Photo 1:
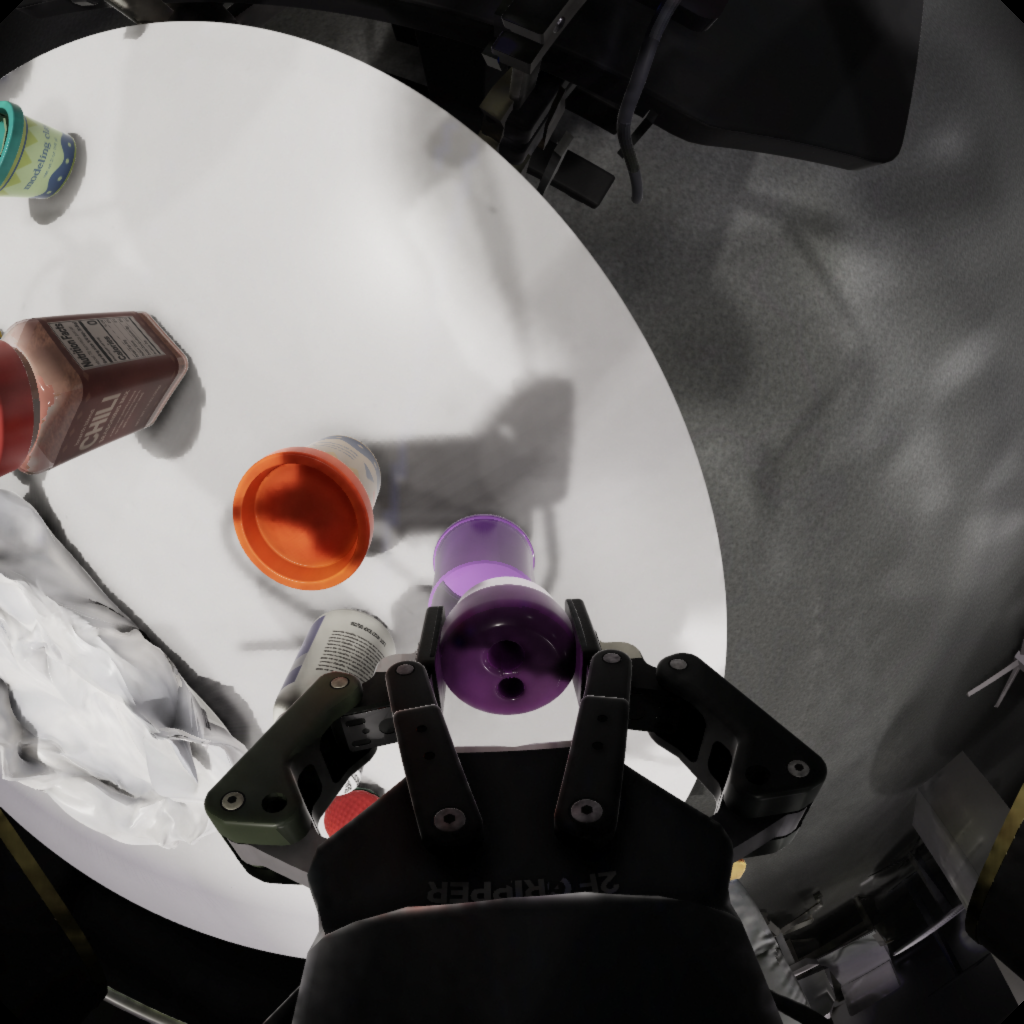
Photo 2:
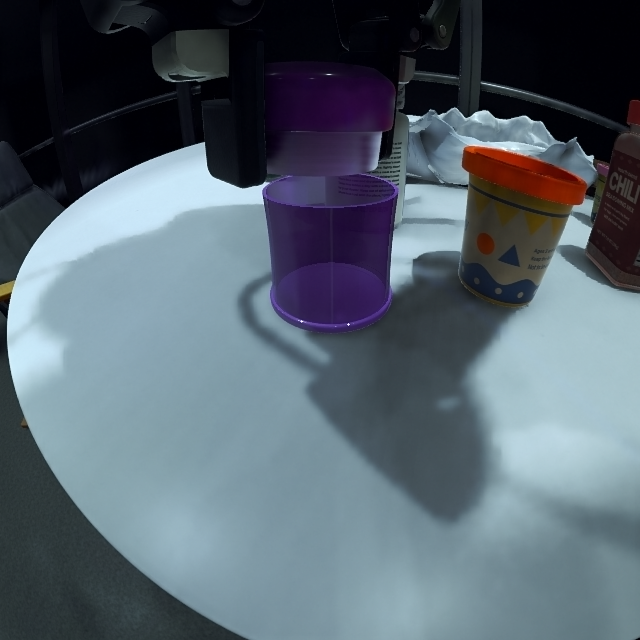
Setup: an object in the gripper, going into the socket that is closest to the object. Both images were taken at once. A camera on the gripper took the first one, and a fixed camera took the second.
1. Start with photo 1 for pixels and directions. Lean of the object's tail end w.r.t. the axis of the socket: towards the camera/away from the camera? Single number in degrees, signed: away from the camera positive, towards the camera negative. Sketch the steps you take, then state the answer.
Leading end at (506, 625)
20 mm back along its center line: (508, 656)
If it were straight, that would be at (509, 659)
The difference has a component of 3.0 px towards the camera
At about 2.34 px/mm, that's 3.0 / 2.34 = 1.3 mm
Its tail end leans asin(1.3 / 20) = 4° that way, so its leading end points away from the camera
Answer: -4
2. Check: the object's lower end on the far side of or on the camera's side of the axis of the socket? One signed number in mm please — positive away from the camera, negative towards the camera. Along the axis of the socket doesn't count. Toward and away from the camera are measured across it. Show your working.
Photo 1: leading end at (506, 625), socket at (484, 610)
Photo 2: leading end at (310, 159), socket at (330, 186)
Let g be the gap along the axis, d the offset away from photo 1's camera, and s the offset to the right in photo 1
s ≈ 7.7 mm
In photo 1 it looks 5.6 mm out along the axis: 0.54 g + 0.84 d - 0.03 s = 5.6
In photo 2 it looks 8.4 mm out along the axis: 0.96 g + 0.19 d - 0.18 s = 8.4
Solving: g = 10.1 mm, d = 0.4 mm
Answer: +0.4
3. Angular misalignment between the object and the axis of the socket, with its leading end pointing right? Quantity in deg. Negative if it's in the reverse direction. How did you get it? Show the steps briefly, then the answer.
Leading end at (506, 625)
20 mm back along its center line: (508, 656)
If it were straight, that would be at (509, 659)
The difference has a component of 1.2 px left
At about 3.04 px/mm, that's 1.2 / 3.04 = 0.4 mm
Its tail end leans asin(0.4 / 20) = 1° that way, so its leading end points right
Answer: +1
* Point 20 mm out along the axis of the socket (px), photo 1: (485, 641)
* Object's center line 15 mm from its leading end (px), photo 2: (311, 110)
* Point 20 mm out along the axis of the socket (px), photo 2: (329, 125)
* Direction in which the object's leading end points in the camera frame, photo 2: [-0.03, 0.75, 0.66]
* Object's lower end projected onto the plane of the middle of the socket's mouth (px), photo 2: (311, 190)
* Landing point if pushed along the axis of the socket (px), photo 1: (505, 610)
